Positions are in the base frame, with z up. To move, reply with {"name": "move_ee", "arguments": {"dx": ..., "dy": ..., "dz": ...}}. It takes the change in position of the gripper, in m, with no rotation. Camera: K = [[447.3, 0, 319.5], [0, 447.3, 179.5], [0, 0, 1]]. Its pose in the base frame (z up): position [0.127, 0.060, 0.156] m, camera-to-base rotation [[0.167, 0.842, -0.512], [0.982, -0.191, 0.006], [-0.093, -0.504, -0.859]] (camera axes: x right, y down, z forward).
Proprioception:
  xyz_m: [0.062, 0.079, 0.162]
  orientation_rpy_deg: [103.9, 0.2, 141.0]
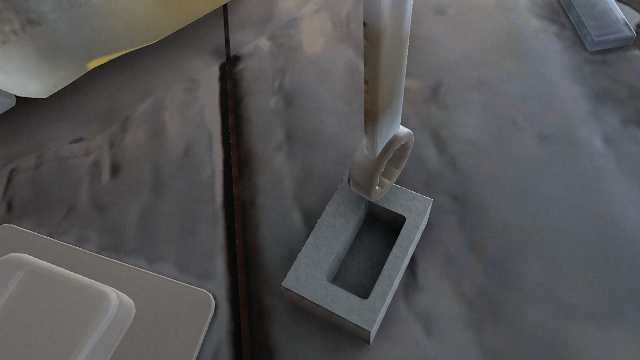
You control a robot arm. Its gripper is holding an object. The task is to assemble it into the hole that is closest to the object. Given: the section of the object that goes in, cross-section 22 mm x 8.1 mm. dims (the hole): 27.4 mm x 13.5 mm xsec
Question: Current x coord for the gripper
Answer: 0.062 m
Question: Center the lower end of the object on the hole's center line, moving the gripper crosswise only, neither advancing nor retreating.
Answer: {"name": "move_ee", "arguments": {"dx": 0.019, "dy": -0.008, "dz": 0.000}}
